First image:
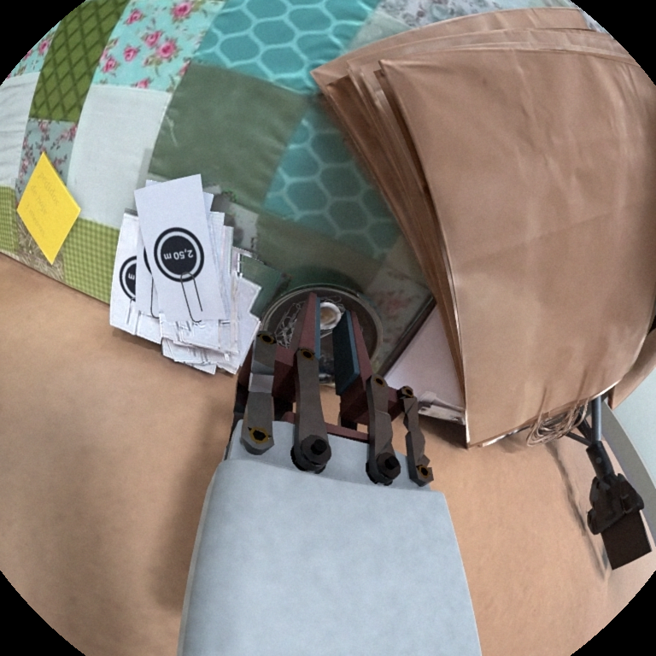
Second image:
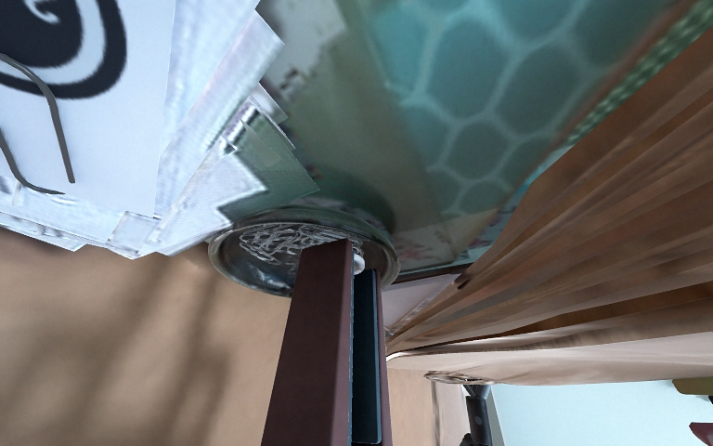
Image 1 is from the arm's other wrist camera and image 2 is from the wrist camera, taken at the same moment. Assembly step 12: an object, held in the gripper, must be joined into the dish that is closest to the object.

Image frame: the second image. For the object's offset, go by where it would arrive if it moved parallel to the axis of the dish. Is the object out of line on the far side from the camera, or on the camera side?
On the camera side, 20 mm.

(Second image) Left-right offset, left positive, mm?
-15 mm
